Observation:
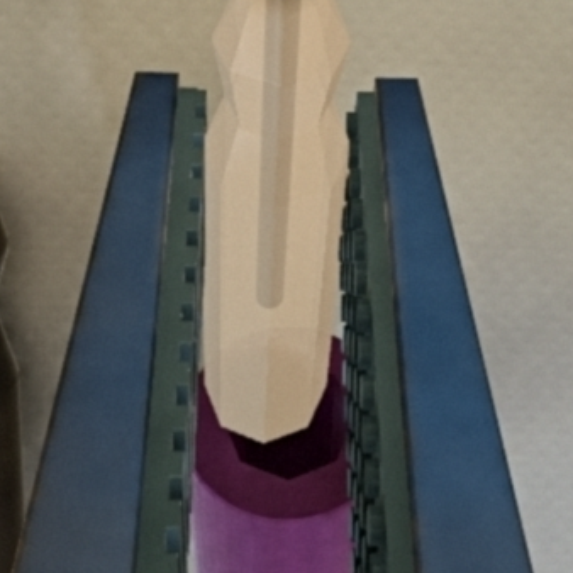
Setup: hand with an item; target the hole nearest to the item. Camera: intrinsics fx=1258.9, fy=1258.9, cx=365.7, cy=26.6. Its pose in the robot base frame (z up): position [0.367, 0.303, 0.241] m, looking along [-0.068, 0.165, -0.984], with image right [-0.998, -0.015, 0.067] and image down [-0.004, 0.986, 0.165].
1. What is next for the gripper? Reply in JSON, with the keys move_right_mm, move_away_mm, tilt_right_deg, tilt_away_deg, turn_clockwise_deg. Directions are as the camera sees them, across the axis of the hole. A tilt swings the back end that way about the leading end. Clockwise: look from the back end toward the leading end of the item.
{"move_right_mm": 3.2, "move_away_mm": 0.4, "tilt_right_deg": -2, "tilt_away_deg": 0, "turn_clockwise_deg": 0}
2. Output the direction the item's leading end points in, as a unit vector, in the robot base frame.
[0.03, 0.82, -0.57]
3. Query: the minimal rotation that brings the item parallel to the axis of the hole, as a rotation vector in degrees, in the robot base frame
[0, 1, 1]
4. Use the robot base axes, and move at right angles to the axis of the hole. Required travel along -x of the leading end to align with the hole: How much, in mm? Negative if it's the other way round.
+3.2
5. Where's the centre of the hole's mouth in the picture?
(289, 417)
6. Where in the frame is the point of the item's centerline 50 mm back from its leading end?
(277, 147)
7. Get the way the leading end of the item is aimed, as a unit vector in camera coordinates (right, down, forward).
[-0.08, 0.72, 0.69]
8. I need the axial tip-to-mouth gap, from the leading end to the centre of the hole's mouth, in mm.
7.4 mm
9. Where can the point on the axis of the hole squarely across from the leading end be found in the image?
(289, 389)
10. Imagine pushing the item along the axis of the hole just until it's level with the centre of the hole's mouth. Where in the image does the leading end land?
(265, 420)
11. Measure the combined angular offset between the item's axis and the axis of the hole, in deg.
2°
